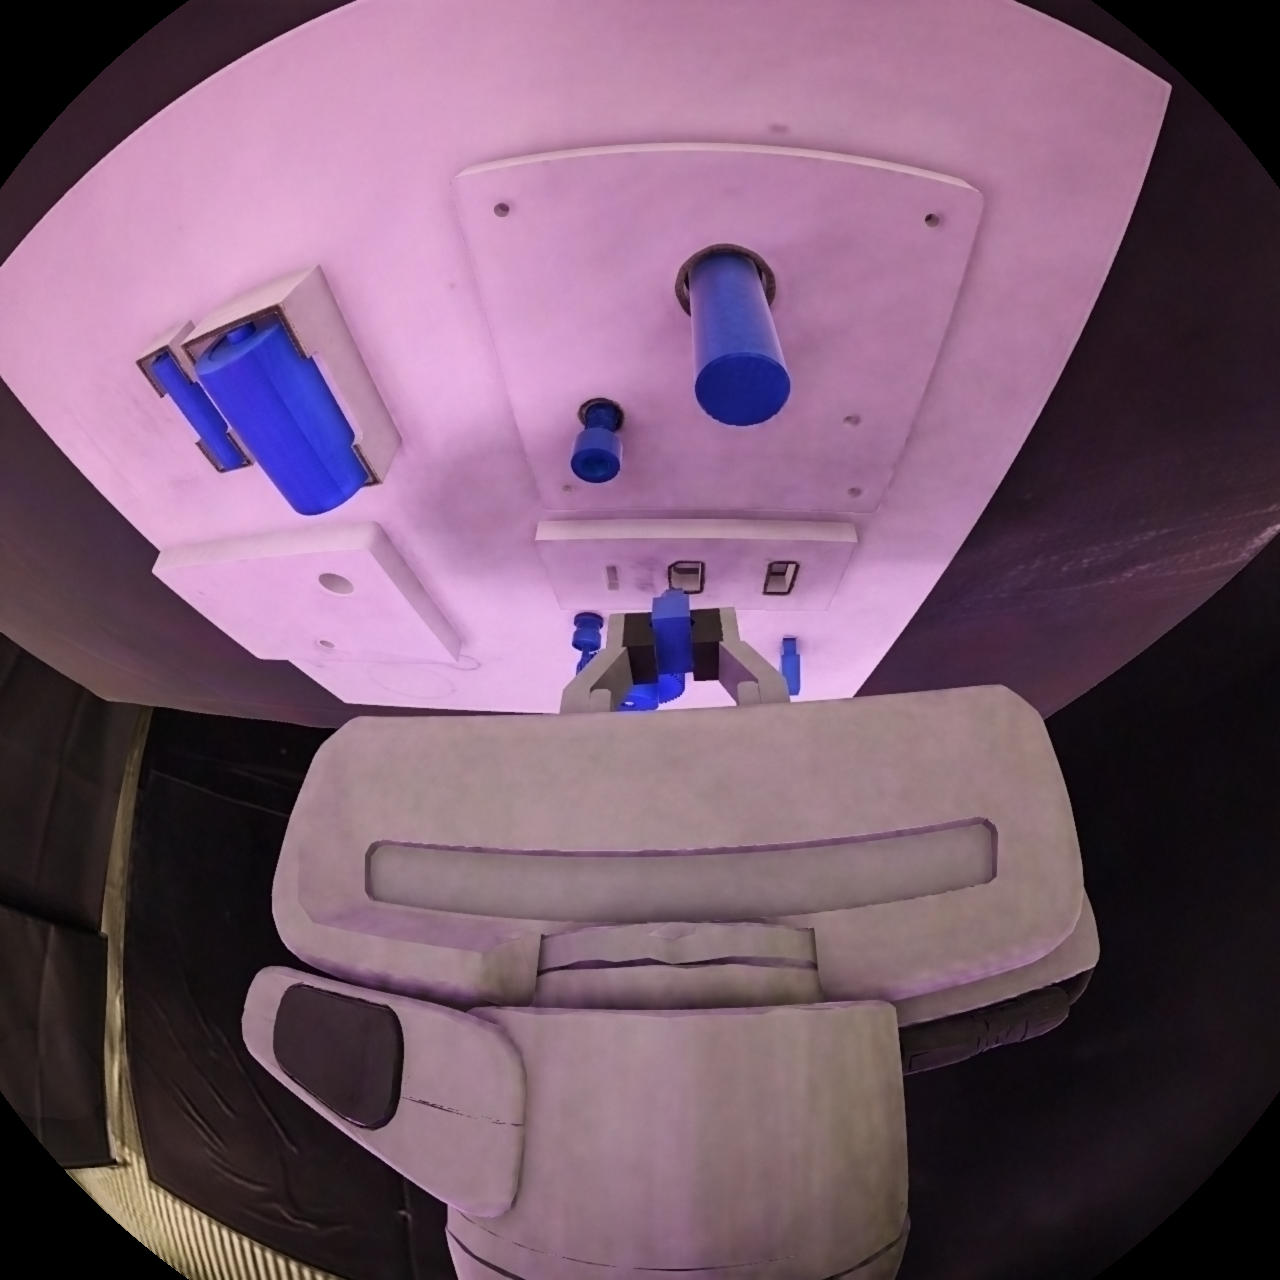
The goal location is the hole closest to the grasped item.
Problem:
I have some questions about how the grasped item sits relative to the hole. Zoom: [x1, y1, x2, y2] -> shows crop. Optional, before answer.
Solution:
[580, 520, 800, 740]
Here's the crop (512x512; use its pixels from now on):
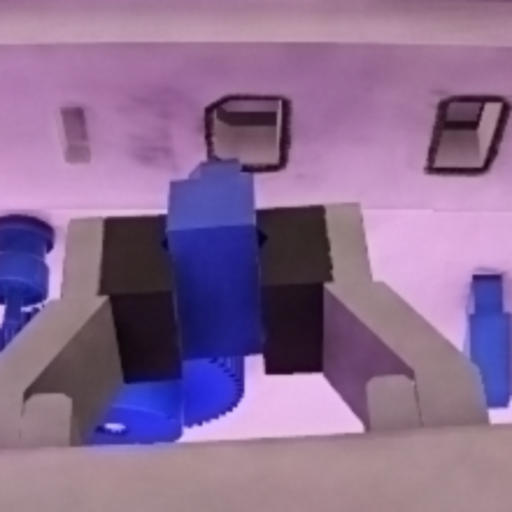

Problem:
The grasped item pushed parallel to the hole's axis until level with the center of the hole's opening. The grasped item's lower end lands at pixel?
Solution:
(219, 111)

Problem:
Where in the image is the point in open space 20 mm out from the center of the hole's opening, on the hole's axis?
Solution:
(248, 240)

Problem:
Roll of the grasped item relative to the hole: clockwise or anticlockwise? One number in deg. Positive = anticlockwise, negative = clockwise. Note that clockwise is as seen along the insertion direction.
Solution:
5.0

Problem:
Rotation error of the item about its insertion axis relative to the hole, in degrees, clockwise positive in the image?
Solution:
-5.0

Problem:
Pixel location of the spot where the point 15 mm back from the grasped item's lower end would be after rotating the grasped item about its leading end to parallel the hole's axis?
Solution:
(217, 295)

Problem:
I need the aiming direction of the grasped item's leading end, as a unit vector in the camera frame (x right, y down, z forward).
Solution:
[0.05, -0.51, 0.86]

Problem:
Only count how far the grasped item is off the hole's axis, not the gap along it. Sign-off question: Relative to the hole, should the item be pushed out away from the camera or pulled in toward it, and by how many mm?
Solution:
Out away from the camera, 7 mm

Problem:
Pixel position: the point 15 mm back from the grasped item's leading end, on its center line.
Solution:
(219, 256)

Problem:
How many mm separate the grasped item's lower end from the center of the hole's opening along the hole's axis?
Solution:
18 mm

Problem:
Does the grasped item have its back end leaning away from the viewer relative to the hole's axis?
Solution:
no

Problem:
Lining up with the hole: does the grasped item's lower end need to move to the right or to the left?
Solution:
right

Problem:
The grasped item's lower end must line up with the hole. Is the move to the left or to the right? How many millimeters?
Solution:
5 mm right

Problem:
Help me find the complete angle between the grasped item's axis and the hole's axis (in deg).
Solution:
32.0
